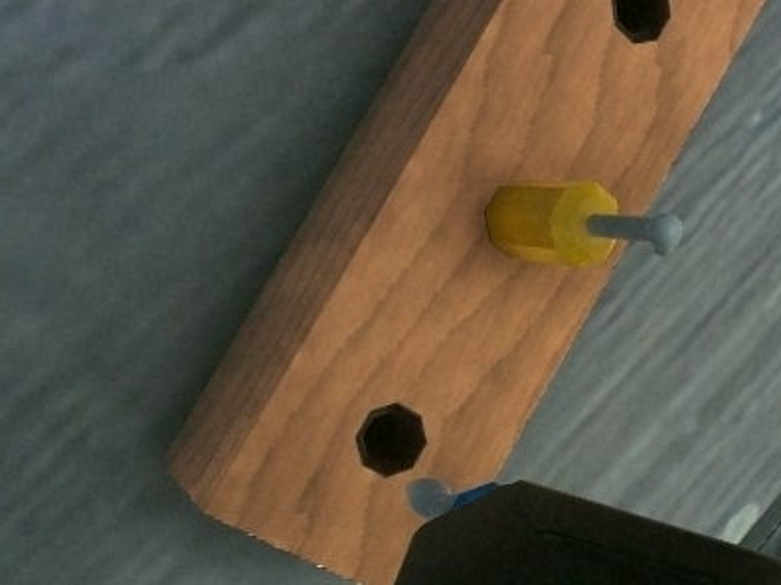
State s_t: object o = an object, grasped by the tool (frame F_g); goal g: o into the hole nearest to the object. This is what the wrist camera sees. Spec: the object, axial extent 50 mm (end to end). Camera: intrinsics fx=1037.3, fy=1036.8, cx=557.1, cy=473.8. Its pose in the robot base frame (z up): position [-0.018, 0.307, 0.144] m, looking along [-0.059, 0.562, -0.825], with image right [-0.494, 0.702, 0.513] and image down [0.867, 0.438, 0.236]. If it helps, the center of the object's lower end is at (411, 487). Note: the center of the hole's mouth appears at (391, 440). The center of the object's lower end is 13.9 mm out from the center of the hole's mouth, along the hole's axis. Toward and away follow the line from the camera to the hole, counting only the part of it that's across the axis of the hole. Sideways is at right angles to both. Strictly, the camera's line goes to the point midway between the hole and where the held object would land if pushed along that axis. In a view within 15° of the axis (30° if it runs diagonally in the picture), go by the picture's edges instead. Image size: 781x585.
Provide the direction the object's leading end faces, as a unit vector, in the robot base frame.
[0.01, -0.01, -1.00]
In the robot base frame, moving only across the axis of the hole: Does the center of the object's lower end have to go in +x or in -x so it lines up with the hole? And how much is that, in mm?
-x, 4 mm
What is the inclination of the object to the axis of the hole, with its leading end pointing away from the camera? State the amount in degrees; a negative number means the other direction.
-1
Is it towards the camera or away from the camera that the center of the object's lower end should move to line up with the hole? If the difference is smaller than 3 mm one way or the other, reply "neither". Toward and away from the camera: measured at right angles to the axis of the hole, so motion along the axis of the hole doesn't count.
neither
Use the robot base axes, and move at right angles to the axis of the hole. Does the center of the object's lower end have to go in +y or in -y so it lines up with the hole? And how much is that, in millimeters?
+y, 2 mm
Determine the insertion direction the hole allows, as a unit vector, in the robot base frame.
[0.00, 0.00, -1.00]
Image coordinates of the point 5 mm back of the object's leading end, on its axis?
(430, 498)
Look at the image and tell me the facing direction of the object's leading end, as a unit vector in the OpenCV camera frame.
[-0.53, -0.23, 0.82]
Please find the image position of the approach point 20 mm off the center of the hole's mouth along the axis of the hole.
(461, 479)
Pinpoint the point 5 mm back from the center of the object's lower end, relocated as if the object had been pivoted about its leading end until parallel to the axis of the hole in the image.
(429, 498)
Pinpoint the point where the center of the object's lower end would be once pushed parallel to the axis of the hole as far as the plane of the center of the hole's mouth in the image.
(366, 459)
